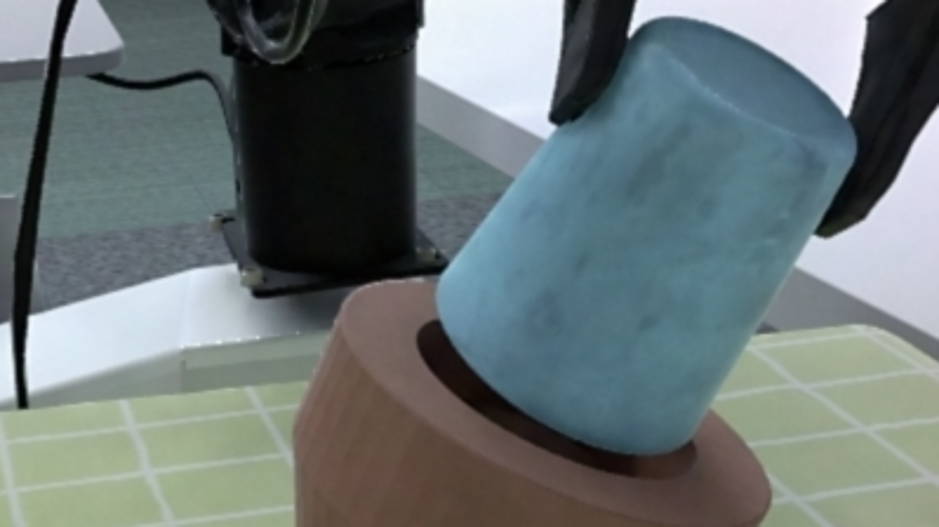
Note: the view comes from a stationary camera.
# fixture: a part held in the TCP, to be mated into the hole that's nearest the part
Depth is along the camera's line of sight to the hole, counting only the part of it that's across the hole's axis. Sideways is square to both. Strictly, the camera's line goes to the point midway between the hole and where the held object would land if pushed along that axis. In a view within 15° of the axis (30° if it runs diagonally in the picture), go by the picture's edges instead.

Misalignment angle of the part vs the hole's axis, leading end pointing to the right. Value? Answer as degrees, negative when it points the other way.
-7

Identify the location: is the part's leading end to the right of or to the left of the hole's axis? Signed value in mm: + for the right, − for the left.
-2.4

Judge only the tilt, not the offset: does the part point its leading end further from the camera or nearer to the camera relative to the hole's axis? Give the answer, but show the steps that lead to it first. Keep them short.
If it were straight, the part would be seen about 72° from end-on
It's seen about 62° from end-on
Its tail end leans 72 - 62 = 10° nearer to the camera, so its leading end points further from the camera
=> further

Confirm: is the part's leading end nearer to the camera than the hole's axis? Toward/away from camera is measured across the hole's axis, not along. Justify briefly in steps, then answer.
Leading end at (567, 352), hole at (556, 393)
Gap along the axis ≈ 8.1 mm
Pushed straight in, it lands at (553, 379)
Its miss has a component of 11.1 px further from the camera
Scale that way ≈ 1.32 px/mm
Offset = 11.1 / 1.32 = 8.4 mm
=> no

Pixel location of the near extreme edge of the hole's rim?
(531, 444)

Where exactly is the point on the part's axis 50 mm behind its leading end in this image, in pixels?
(674, 196)

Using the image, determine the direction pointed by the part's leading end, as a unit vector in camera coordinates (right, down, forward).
[-0.37, 0.68, 0.64]

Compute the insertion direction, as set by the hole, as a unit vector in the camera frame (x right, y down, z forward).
[-0.33, 0.81, 0.49]

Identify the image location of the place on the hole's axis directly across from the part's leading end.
(570, 366)

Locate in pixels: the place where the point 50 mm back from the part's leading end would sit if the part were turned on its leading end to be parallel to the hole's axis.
(658, 176)
